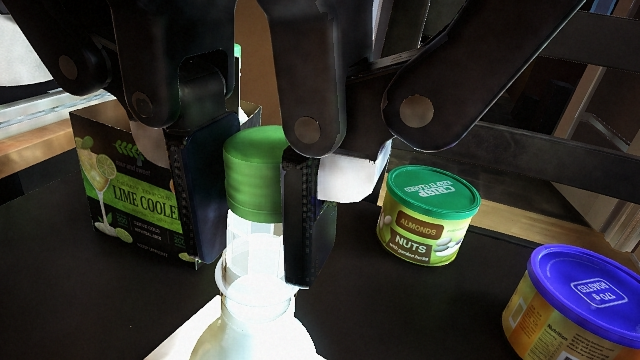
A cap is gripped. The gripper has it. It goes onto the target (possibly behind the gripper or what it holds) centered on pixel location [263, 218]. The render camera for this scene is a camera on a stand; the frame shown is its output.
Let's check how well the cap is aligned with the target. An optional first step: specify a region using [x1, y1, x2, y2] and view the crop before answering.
[180, 80, 360, 260]
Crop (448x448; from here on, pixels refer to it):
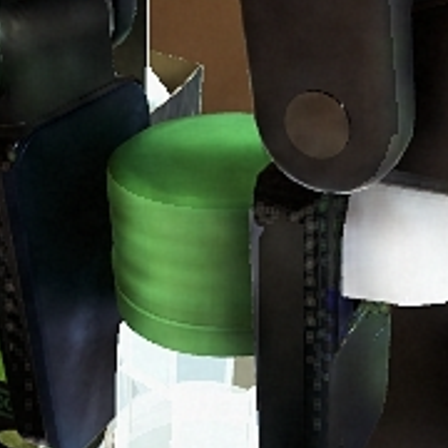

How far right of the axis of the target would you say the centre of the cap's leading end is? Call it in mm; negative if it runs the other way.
+2.4

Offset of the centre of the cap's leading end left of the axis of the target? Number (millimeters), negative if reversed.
-2.4

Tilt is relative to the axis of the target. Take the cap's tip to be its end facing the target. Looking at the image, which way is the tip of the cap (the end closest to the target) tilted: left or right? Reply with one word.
right

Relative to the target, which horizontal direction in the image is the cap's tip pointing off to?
Right

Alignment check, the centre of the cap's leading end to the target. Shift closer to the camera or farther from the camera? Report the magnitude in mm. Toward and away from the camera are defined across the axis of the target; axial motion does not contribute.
Closer, 5.2 mm

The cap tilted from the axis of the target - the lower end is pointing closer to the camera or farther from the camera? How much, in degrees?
Closer, 1 degree
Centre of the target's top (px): (208, 344)
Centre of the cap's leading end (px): (233, 291)
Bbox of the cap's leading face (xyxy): [117, 238, 346, 358]
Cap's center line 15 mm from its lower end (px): (229, 171)
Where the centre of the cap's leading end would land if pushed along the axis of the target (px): (231, 319)
